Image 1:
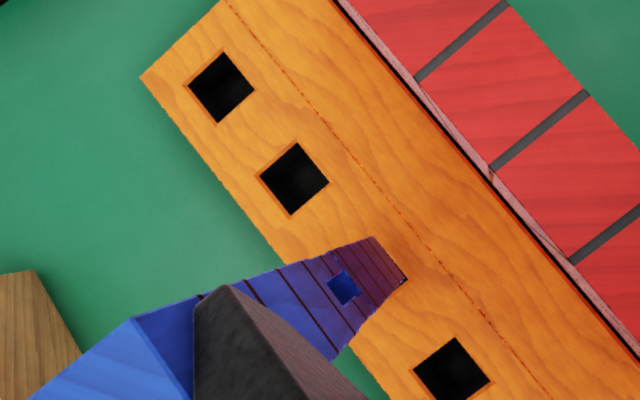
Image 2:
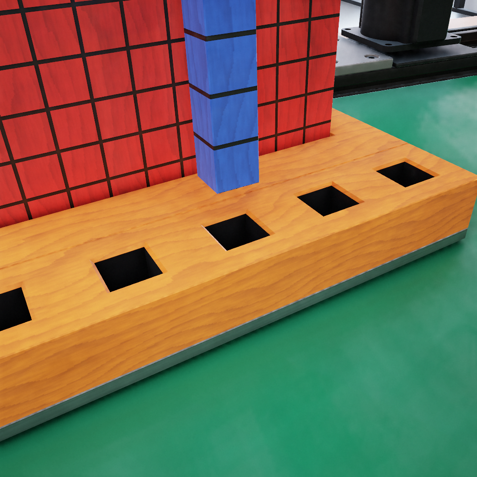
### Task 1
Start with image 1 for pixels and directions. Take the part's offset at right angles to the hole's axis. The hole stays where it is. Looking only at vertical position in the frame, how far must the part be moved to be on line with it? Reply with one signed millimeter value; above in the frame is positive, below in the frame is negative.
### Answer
-2.7 mm
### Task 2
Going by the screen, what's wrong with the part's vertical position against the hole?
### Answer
It's high
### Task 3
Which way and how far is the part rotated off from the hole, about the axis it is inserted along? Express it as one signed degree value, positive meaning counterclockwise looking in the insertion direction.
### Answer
-2°
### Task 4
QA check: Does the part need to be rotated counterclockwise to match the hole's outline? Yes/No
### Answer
Yes
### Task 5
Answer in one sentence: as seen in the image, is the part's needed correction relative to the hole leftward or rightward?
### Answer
Its needed correction is leftward.
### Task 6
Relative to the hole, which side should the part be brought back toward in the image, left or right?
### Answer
Left
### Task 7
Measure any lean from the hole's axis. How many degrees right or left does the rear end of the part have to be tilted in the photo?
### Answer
2° left.
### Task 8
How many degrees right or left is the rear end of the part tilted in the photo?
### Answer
2° right.
